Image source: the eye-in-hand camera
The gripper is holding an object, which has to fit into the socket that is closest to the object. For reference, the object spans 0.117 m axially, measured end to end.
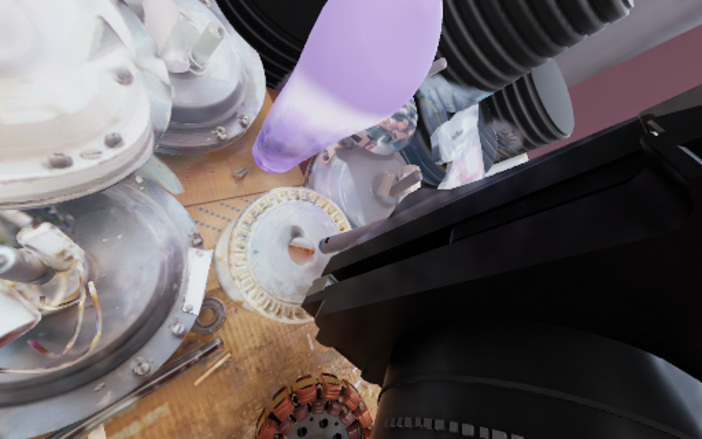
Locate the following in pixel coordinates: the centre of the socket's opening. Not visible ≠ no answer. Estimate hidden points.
x=302, y=251
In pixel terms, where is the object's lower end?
x=325, y=246
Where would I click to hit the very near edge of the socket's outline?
x=288, y=254
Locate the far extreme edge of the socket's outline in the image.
x=315, y=248
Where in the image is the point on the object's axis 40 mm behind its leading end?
x=351, y=239
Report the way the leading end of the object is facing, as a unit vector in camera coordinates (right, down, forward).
[-0.56, 0.21, 0.80]
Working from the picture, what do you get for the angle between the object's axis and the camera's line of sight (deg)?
30 degrees
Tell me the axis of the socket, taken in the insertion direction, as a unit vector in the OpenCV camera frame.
[-0.56, 0.20, 0.80]
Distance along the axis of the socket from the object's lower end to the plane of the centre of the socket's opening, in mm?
Unclear at this size: roughly 28 to 55 mm. A closer look would settle it.
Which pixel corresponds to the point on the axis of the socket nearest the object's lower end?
x=317, y=247
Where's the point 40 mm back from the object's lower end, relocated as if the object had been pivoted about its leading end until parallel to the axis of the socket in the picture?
x=352, y=240
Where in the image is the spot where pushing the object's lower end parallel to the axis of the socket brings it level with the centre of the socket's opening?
x=309, y=250
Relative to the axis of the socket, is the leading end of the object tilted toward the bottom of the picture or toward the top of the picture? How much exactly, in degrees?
Down, 1 degree
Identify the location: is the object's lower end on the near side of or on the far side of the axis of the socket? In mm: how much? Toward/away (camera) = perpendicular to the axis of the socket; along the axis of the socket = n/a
Far side, 7.5 mm
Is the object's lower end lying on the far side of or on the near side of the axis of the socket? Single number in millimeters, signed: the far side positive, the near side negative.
+7.5
